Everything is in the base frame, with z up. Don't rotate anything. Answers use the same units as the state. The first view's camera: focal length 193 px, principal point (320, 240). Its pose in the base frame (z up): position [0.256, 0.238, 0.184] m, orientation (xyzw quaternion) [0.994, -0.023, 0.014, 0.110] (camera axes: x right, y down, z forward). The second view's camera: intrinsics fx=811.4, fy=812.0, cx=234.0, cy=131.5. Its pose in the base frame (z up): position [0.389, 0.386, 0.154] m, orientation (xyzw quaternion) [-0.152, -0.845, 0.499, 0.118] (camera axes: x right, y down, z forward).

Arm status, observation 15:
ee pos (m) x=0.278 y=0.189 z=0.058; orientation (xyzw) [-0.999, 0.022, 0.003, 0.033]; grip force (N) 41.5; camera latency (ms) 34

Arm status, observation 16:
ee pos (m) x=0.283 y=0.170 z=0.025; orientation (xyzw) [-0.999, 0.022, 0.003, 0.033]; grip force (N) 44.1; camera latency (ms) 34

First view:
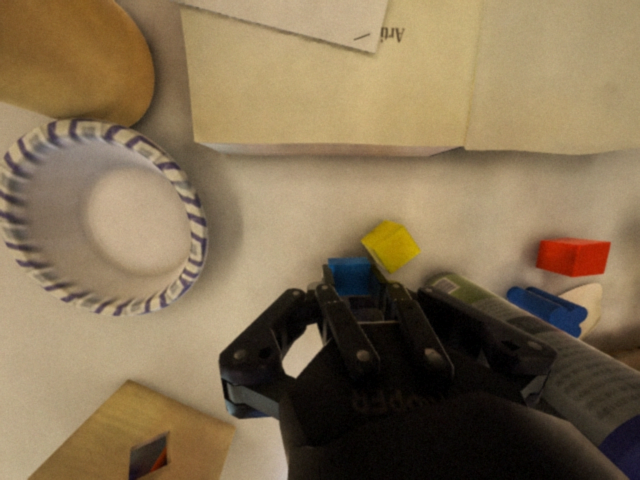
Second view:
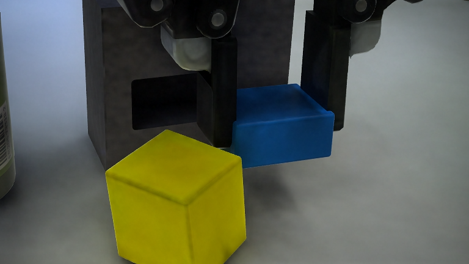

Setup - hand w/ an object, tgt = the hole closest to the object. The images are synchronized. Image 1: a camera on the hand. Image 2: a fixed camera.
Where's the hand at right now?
x=0.283 y=0.170 z=0.025

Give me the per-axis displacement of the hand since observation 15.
x=0.005 y=-0.019 z=-0.033
